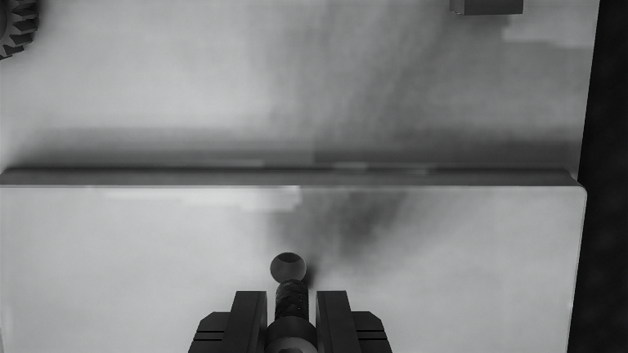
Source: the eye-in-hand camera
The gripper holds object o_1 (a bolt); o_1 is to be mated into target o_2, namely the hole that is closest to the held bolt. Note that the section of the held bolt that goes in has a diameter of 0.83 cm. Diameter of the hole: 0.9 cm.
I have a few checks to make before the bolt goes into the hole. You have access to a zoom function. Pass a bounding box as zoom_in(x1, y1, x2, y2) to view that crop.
zoom_in(220, 183, 390, 353)
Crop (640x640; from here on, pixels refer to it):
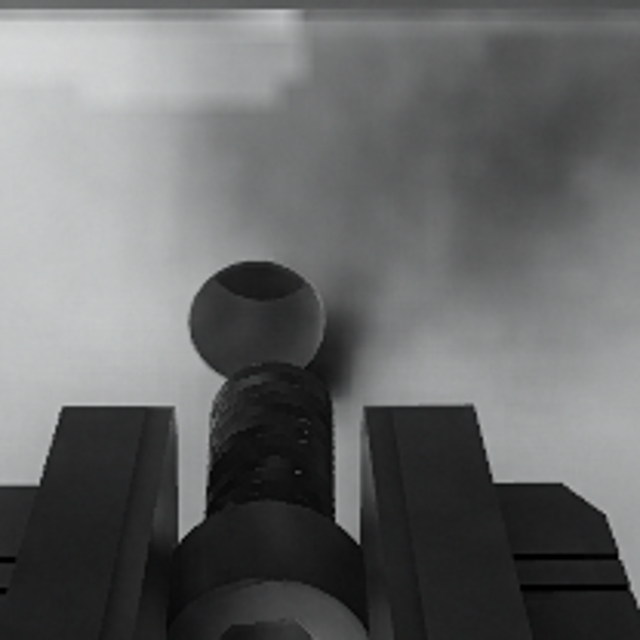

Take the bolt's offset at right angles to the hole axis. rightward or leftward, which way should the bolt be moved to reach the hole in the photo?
leftward

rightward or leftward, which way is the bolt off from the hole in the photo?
rightward

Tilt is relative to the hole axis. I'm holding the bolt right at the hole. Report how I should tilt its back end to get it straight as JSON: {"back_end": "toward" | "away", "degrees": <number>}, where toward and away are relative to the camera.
{"back_end": "toward", "degrees": 4.5}

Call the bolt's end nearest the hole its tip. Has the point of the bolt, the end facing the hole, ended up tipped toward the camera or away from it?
Toward the camera

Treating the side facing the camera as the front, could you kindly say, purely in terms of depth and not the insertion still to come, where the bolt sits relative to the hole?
Behind it

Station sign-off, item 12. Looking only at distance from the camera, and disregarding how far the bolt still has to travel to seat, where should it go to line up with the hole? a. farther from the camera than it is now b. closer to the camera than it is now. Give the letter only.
b

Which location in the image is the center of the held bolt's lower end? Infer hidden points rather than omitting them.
(272, 411)

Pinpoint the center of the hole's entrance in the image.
(256, 323)

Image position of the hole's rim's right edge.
(323, 327)

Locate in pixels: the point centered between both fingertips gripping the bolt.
(267, 604)

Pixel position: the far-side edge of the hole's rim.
(252, 384)

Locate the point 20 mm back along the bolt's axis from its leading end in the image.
(268, 586)

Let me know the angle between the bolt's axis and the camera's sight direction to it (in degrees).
31.6°

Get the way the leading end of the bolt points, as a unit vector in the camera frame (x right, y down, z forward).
[-0.02, -0.37, 0.93]

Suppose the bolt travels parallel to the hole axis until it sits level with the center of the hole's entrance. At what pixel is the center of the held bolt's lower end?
(273, 398)

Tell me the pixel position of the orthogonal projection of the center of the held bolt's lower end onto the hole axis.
(255, 336)
